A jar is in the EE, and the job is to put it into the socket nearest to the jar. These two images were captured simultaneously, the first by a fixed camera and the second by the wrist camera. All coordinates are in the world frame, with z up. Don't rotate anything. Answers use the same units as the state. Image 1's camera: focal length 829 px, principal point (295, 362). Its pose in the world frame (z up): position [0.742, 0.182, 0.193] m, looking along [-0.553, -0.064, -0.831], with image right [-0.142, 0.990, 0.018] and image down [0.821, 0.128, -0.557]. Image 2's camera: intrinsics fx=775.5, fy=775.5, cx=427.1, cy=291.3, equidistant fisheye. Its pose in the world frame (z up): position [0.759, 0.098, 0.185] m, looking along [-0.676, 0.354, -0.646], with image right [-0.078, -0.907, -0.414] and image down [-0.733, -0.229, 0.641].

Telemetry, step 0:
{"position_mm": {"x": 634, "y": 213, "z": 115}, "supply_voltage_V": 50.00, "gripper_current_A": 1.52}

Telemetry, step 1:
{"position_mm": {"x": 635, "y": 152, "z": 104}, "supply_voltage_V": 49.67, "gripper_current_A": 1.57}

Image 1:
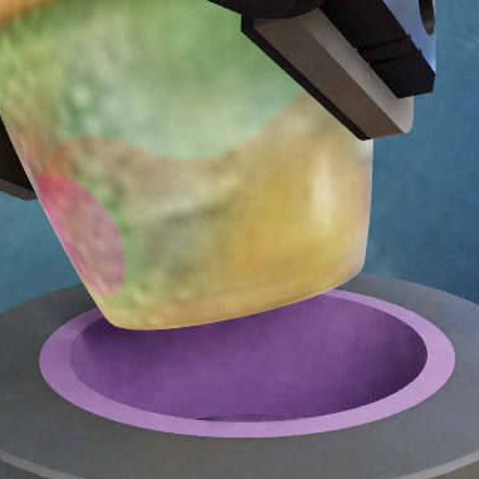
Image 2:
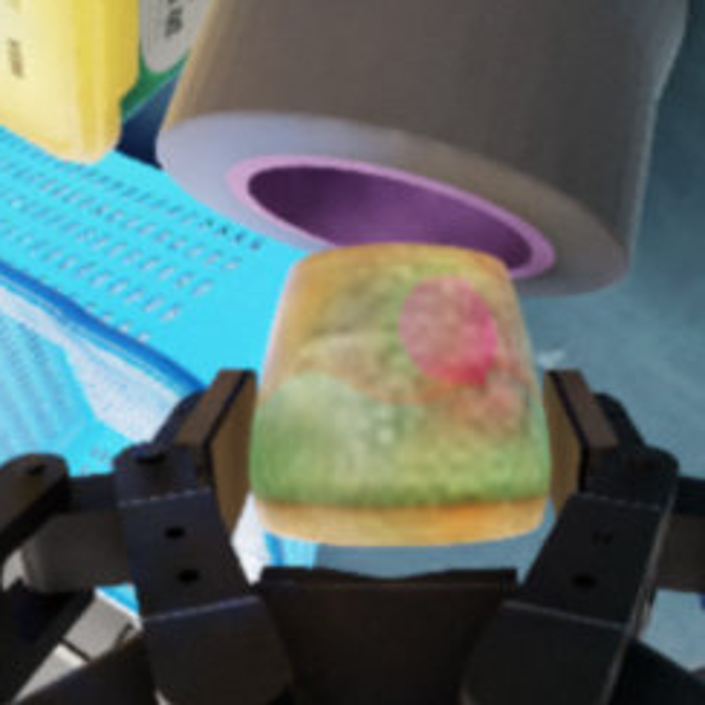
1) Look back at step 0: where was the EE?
{"x": 634, "y": 213, "z": 115}
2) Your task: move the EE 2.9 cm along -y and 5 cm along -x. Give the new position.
{"x": 585, "y": 123, "z": 104}
